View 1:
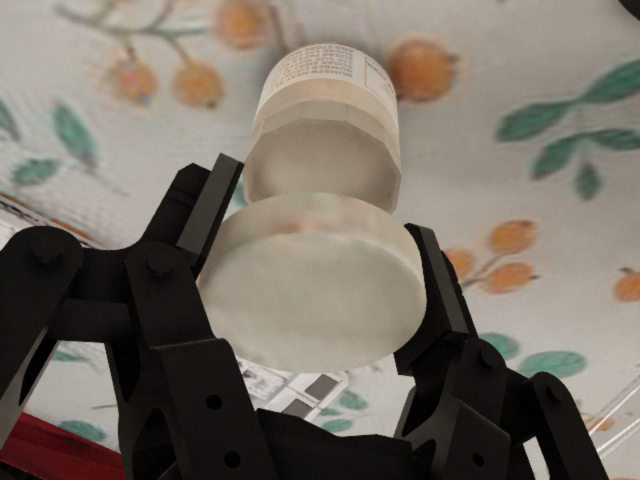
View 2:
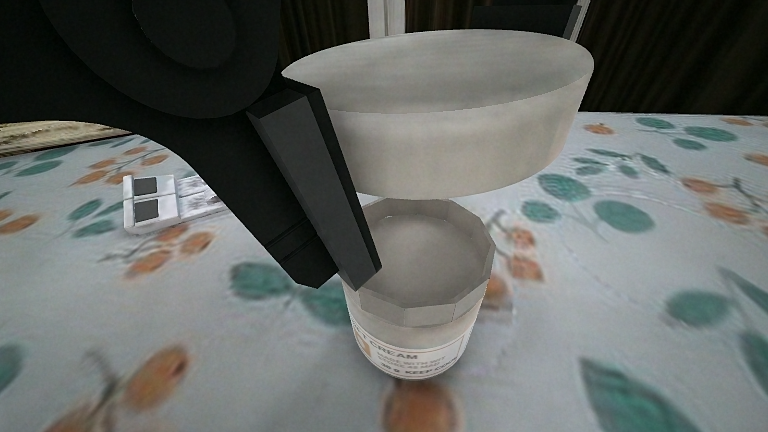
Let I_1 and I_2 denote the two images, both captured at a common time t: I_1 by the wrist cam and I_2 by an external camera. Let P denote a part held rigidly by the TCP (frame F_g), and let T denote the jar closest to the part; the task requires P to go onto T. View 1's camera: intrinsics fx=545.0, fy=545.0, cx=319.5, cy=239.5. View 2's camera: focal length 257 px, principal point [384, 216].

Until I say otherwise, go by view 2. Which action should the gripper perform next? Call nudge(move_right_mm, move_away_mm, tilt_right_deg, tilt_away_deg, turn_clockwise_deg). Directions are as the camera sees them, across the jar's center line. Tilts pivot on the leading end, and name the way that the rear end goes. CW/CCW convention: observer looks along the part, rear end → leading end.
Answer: nudge(-0.6, 0.4, 2, 3, 0)
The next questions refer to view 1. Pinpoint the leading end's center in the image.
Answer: [312, 274]
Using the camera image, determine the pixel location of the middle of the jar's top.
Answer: [320, 187]
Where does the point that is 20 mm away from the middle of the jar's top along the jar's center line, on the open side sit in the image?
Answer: [315, 232]
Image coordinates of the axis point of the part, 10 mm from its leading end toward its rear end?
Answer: [311, 305]
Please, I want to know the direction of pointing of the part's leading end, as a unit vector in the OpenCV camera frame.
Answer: [0.00, -0.71, 0.70]
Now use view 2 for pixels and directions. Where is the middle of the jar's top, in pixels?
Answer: [413, 237]
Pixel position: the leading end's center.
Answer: [421, 121]
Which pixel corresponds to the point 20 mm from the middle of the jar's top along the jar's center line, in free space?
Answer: [415, 182]
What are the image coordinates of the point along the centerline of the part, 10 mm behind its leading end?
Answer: [421, 71]
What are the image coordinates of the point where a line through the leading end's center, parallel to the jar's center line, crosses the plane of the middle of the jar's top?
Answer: [415, 238]
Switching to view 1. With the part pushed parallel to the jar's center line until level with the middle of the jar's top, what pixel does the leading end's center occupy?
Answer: [321, 186]
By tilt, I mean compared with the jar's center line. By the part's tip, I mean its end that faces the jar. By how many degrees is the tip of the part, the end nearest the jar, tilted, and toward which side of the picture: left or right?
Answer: 3.6° to the left
